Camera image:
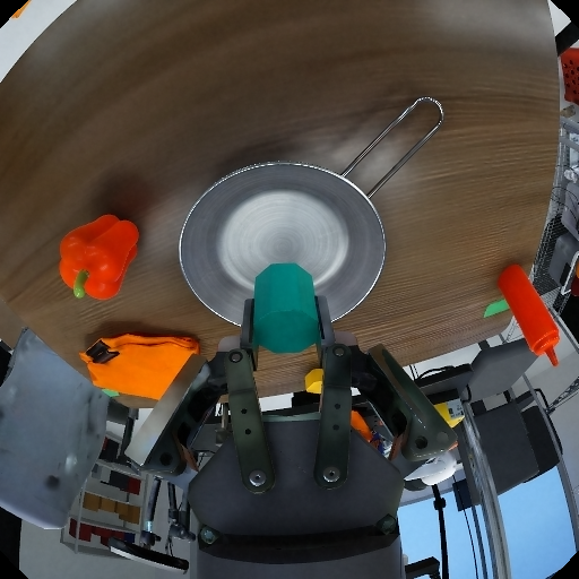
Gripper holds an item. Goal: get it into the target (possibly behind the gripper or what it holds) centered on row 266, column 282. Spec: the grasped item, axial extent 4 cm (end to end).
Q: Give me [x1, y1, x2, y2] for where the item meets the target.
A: [120, 80, 470, 430]
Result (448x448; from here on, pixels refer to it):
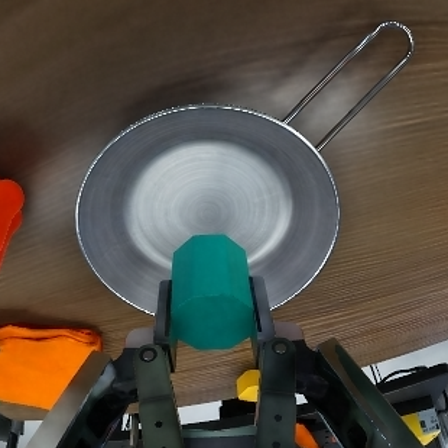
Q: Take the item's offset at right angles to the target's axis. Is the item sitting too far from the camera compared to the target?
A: Yes
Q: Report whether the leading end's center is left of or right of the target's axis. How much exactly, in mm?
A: Right, 0.1 mm
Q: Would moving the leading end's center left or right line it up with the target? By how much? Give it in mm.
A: Left, 0.1 mm
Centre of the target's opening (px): (208, 239)
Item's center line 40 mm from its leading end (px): (212, 325)
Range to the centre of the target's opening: 17.3 cm
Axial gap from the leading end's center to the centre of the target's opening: 4.9 mm
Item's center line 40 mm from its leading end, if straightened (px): (213, 325)
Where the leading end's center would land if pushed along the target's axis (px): (209, 257)
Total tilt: 0°
